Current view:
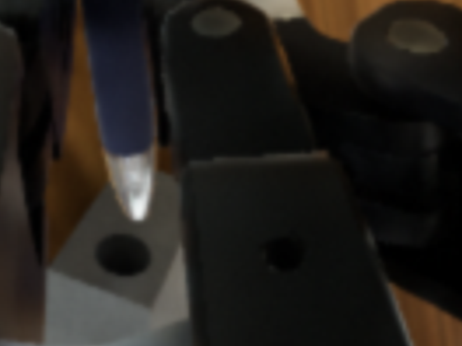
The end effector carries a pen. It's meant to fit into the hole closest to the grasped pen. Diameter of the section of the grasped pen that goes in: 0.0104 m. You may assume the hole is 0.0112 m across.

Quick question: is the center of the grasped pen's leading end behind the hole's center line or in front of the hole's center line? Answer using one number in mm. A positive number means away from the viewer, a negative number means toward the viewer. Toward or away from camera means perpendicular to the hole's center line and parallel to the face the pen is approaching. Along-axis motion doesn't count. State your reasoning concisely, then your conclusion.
Leading end at x=137, y=212, hole at x=123, y=254
Gap along the axis ≈ 11.3 mm
Pushed straight in, it lands at x=132, y=265
Its miss has a component of 9.6 px toward the viewer
Scale that way ≈ 3.85 px/mm
Offset = 9.6 / 3.85 = 2.5 mm
Answer: -2.5
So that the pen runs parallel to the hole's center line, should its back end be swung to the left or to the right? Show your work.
Leading end at x=137, y=212
30 mm back along its center line: x=121, y=80
If it were straight, that would be at x=152, y=64
The difference has a component of 29.2 px to the left
At about 5.65 px/mm, that's 29.2 / 5.65 = 5.2 mm
Its back end leans asin(5.2 / 30) = 10° that way, so its leading end points to the right
Answer: Right
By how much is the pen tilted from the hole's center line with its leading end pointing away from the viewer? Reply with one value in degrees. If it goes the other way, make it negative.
10
